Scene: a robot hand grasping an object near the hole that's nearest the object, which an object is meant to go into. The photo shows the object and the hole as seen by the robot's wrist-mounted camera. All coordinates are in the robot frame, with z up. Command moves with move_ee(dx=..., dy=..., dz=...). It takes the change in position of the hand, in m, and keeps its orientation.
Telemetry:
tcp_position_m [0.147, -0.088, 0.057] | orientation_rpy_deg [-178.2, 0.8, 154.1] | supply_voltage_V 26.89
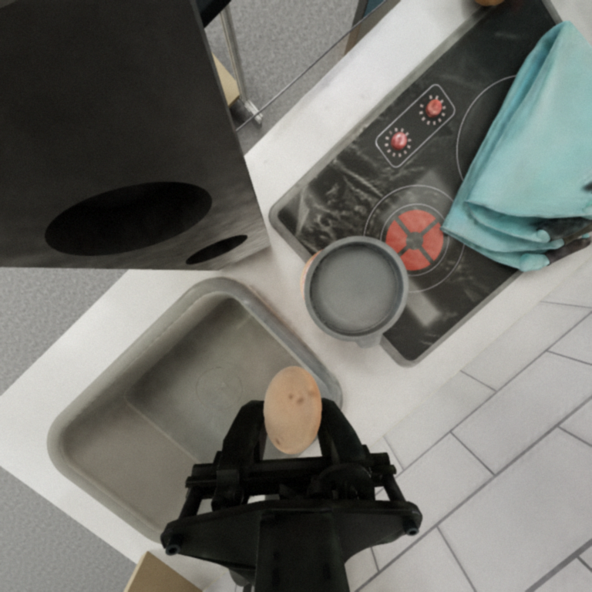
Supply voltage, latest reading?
26.89 V
